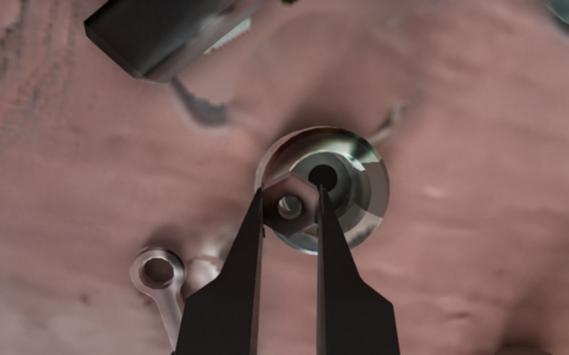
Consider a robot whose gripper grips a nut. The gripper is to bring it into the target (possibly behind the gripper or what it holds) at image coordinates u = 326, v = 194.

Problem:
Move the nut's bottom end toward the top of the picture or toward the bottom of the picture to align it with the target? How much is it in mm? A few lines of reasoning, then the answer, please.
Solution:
Leading end at [289, 199], target at [326, 194]
Gap along the axis ≈ 5.4 mm
Pushed straight in, it lands at [288, 195]
Its miss has a component of 0.3 px toward the bottom of the picture
Scale that way ≈ 3.43 px/mm
Offset = 0.3 / 3.43 = 0.1 mm
Answer: Up, 0.1 mm
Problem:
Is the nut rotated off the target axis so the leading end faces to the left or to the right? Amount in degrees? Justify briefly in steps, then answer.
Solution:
Leading end at [289, 199]
10 mm back along its center line: [289, 208]
If it were straight, that would be at [293, 208]
The difference has a component of 3.3 px to the left
At about 4.1 px/mm, that's 3.3 / 4.1 = 0.8 mm
Its rear end leans asin(0.8 / 10) = 5° that way, so its leading end points to the right
Answer: Right, 5°
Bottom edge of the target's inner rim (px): [326, 236]
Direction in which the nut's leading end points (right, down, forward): [0.02, -0.16, 0.99]
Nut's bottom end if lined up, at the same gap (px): [330, 198]
